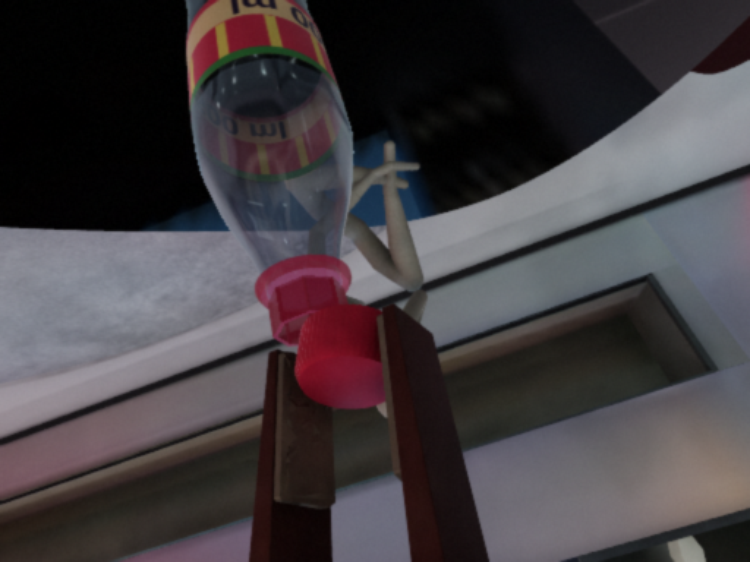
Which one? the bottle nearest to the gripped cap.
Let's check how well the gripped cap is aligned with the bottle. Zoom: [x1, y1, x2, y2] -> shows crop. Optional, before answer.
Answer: [200, 220, 440, 460]
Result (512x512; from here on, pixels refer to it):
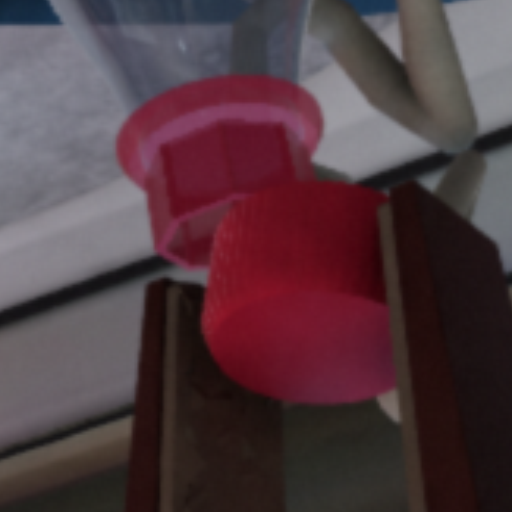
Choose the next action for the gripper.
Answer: Swing the gripped cap's tail end 14° right and 14° away from the camera, pivoting on its leading end. Shift the gripped cap 10.7 mm left and 4.3 mm away from the camera. Then slide it straight on.
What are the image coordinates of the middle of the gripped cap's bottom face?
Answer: (323, 251)
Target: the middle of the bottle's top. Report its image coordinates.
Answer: (241, 233)
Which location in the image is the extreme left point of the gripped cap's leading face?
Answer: (215, 256)
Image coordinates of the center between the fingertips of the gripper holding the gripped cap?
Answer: (322, 270)
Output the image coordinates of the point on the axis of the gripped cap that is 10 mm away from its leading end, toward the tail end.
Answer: (320, 312)
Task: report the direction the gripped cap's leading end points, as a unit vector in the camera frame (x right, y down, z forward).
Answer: [0.00, -0.71, 0.70]
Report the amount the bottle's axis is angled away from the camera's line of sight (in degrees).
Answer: 65
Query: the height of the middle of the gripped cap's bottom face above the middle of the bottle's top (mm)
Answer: 7.6
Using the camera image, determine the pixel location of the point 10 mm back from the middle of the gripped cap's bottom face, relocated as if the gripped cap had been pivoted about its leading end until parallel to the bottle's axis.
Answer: (340, 318)
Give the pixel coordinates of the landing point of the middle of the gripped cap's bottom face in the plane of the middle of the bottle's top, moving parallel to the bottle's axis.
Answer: (311, 204)
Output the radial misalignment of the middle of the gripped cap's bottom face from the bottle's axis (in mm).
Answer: 11.6
